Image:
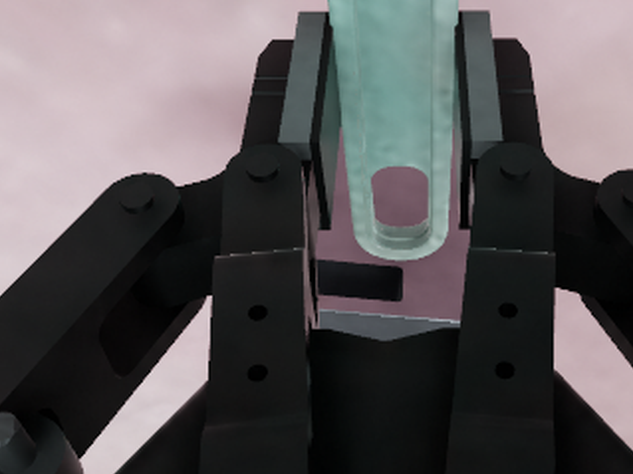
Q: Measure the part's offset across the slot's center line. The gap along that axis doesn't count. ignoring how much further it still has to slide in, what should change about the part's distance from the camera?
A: make it farther
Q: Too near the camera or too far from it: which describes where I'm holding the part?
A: Too near the camera.
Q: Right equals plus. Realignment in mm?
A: -10.2 mm
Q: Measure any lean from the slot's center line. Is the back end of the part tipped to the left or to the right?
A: left
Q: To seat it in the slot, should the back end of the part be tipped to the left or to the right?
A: right
